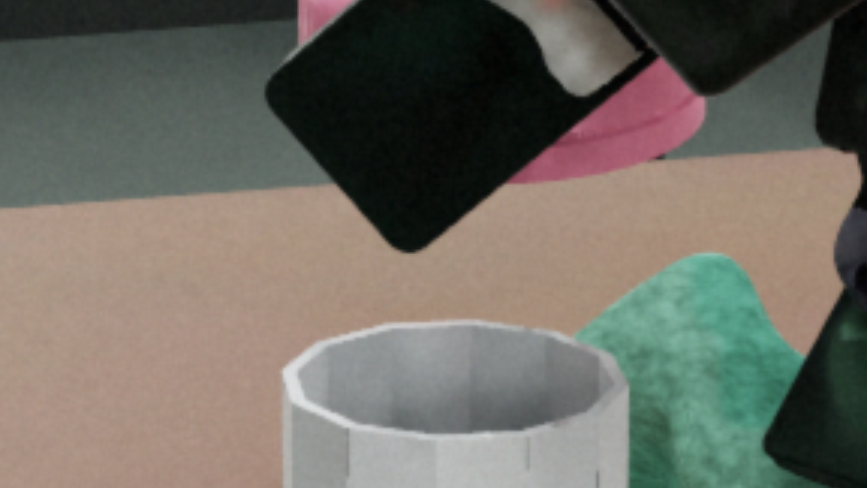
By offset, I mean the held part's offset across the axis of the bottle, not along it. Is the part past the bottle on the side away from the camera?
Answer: Yes
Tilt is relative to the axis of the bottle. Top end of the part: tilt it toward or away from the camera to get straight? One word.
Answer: away
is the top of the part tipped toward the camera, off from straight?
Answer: yes
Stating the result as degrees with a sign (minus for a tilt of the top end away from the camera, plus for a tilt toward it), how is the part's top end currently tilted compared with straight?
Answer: +4°
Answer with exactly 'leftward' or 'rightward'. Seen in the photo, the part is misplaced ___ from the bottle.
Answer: rightward
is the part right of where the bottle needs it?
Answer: yes
